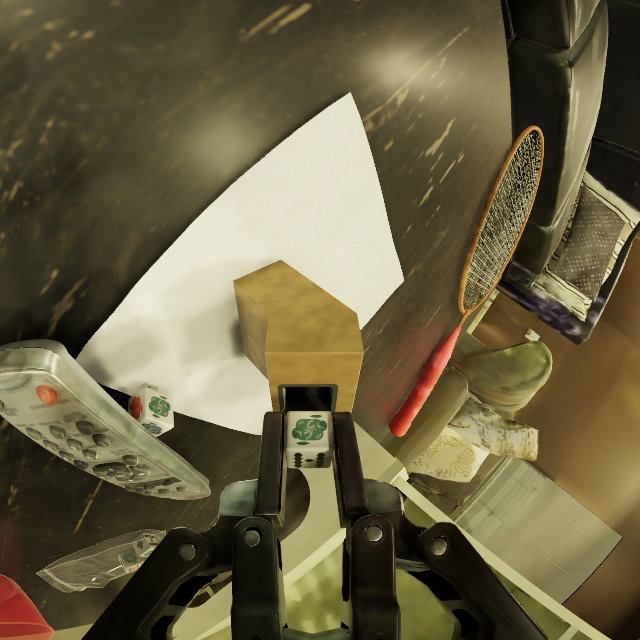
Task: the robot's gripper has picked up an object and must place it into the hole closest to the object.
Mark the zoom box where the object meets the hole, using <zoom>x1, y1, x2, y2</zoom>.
<zoom>230, 310, 400, 480</zoom>
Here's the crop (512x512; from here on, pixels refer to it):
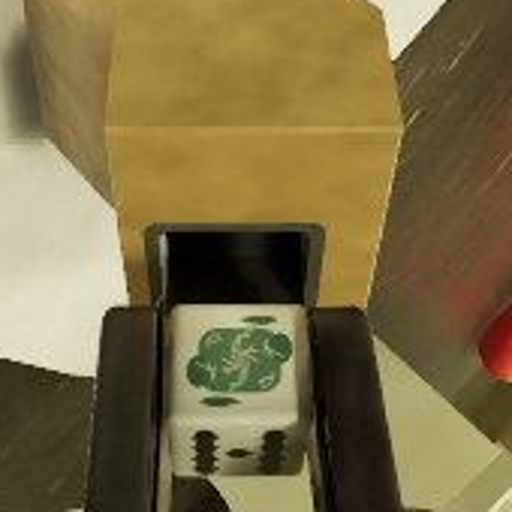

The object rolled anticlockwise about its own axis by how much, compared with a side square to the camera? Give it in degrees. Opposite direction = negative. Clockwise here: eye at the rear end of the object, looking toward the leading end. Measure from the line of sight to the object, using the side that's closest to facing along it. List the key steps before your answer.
Across its leading end, its midline runs from (172, 334) to (302, 335)
Square to the camera, that would run from (172, 336) to (303, 333)
So it's rolled about 2° clockwise
=> -2

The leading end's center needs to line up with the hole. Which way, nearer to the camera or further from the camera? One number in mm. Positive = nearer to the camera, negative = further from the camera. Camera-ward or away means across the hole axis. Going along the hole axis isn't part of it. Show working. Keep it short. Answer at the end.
Leading end at (237, 335), hole at (234, 274)
Gap along the axis ≈ 13.0 mm
Pushed straight in, it lands at (236, 249)
Its miss has a component of 25.1 px nearer to the camera
Scale that way ≈ 4.19 px/mm
Offset = 25.1 / 4.19 = 6.0 mm
=> -6.0

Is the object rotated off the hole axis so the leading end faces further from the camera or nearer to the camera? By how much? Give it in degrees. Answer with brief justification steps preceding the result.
If it were straight, the object would be seen about 60° from end-on
It's seen about 59° from end-on
Its rear end leans 60 - 59 = 1° nearer to the camera, so its leading end points further from the camera
=> 1 deg further

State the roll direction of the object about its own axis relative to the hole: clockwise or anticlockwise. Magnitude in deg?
1 deg clockwise

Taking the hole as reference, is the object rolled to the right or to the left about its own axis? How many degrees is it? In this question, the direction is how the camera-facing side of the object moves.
1 deg right
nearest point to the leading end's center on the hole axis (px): (236, 358)
